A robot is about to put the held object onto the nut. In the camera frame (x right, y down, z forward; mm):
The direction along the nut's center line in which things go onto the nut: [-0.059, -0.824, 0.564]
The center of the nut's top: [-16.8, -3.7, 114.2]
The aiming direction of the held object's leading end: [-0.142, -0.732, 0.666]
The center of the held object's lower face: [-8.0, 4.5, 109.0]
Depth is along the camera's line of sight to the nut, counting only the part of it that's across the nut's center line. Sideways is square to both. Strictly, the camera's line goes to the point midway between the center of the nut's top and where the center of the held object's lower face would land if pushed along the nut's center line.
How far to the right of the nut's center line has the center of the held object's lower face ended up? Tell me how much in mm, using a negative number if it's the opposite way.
8.2

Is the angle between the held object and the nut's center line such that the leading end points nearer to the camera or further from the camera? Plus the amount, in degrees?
8° further

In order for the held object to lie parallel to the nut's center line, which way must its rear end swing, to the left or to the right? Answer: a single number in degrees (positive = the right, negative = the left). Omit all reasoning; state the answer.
-4
